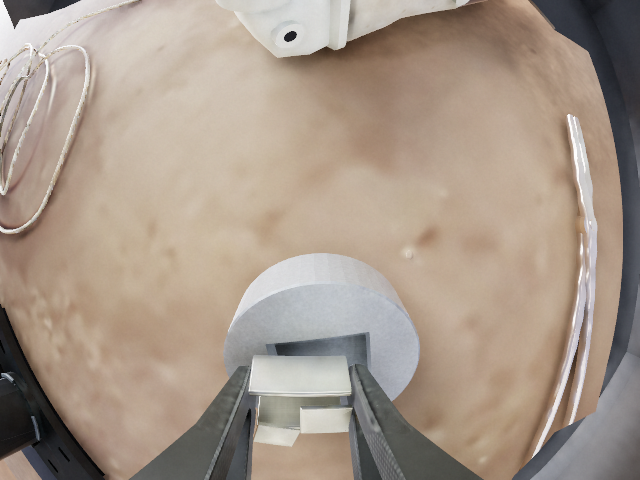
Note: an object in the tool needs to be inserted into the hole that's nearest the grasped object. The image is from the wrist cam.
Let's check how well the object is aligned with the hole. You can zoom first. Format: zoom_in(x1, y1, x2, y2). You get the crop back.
zoom_in(170, 180, 470, 480)
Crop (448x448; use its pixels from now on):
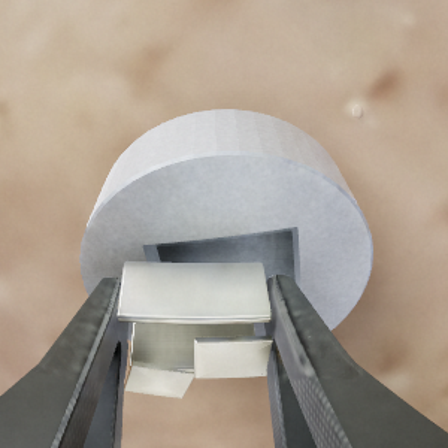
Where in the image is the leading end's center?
(193, 289)
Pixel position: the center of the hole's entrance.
(227, 284)
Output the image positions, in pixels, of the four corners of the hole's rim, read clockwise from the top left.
(142, 245), (297, 226), (302, 313), (168, 328)
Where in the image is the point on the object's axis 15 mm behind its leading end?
(194, 338)
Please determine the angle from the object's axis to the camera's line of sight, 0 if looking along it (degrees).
52.9°
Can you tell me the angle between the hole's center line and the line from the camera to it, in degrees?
44.0°
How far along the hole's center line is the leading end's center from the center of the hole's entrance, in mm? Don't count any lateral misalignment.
2.3 mm
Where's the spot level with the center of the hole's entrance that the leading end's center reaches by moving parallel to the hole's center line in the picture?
(193, 283)
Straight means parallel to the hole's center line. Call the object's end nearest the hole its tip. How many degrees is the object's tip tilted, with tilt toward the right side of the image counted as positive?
-1.9°
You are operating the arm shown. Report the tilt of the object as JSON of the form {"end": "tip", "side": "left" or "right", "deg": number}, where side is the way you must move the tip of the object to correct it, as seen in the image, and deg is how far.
{"end": "tip", "side": "right", "deg": 1.9}
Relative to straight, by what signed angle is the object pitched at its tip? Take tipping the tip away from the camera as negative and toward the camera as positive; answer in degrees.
+8.4°
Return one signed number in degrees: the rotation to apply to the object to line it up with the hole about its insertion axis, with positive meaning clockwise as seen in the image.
-10.2
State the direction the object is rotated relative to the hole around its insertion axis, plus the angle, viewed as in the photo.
clockwise, 10.2°
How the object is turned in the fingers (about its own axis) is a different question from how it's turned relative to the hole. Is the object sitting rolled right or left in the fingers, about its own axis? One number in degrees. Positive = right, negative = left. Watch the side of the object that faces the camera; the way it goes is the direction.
+0.1
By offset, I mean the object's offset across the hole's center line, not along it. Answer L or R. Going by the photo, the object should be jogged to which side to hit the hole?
R
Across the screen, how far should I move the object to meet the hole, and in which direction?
8.8 mm to the right
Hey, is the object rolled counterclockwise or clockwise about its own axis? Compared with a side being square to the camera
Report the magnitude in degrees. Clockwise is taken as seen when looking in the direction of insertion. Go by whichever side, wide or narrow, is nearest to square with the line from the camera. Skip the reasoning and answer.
clockwise, 0.5°
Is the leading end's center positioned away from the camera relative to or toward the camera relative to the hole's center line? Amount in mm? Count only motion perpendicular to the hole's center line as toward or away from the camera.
toward, 0.5 mm
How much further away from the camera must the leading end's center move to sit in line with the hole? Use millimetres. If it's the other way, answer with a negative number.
+0.5
